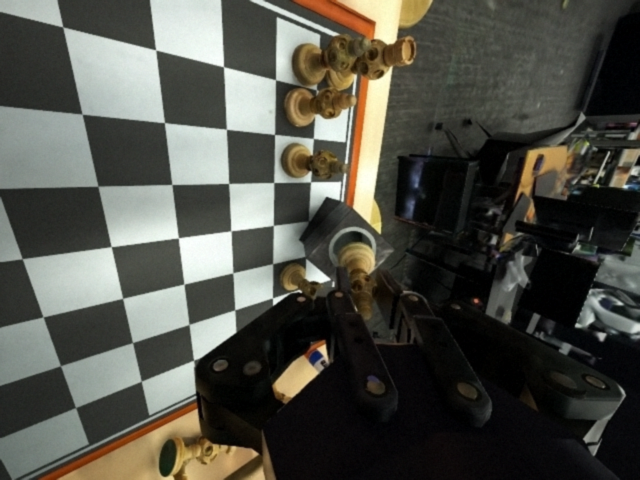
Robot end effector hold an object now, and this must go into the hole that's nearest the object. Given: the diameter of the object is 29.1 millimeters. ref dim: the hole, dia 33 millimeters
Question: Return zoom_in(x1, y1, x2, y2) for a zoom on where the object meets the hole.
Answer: zoom_in(280, 190, 440, 350)
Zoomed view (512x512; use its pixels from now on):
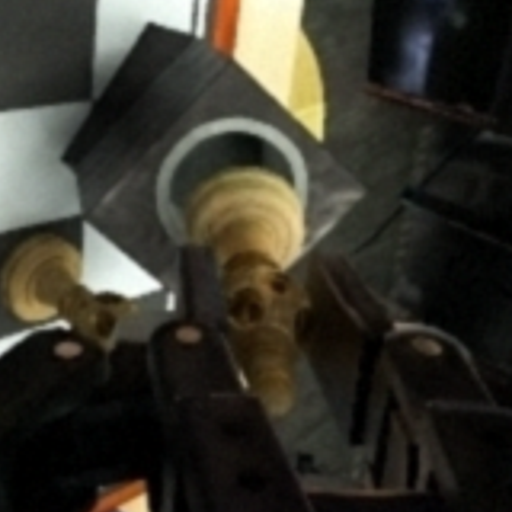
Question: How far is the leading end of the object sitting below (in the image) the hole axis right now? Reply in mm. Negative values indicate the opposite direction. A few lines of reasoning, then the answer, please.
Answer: Leading end at [242, 215], hole at [232, 192]
Gap along the axis ≈ 6.2 mm
Pushed straight in, it lands at [236, 208]
Its miss has a component of 15.3 px down in the image
Scale that way ≈ 3.68 px/mm
Offset = 15.3 / 3.68 = 4.2 mm
=> 4.2
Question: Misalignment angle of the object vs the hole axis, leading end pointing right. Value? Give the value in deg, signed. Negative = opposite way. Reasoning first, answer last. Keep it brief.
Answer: Leading end at [242, 215]
50 mm back along its center line: [266, 336]
If it were straight, that would be at [304, 300]
The difference has a component of 33.8 px left
At about 5.04 px/mm, that's 33.8 / 5.04 = 6.7 mm
Its tail end leans asin(6.7 / 50) = 8° that way, so its leading end points right
=> 8
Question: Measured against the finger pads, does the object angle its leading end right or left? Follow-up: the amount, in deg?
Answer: 1° right
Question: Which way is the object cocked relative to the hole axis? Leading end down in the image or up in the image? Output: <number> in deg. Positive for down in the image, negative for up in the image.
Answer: -9
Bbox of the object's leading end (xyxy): [185, 164, 299, 265]
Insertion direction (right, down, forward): [-0.10, -0.26, 0.96]
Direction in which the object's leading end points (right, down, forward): [0.04, -0.41, 0.91]
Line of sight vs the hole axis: 22°
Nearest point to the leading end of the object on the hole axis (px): [238, 200]
